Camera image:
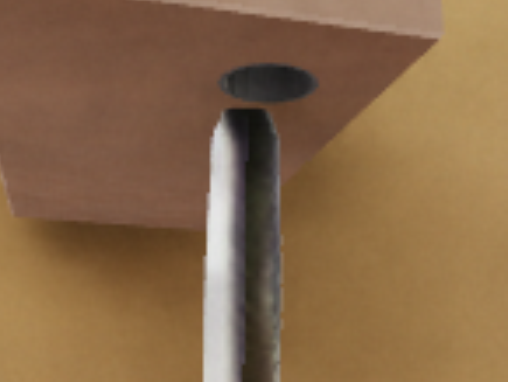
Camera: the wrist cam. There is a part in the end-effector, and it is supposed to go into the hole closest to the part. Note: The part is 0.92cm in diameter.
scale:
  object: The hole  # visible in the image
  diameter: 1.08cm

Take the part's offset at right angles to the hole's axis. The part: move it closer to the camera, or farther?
Closer
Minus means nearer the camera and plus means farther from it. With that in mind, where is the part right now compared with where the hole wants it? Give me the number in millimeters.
+4 mm
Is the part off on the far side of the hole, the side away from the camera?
Yes
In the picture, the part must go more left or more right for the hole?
More right
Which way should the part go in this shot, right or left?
It should go right.
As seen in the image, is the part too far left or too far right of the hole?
Too far left
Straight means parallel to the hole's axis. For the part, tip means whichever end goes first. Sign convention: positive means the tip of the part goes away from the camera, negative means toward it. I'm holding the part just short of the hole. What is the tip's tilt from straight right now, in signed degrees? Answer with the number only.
-11.0
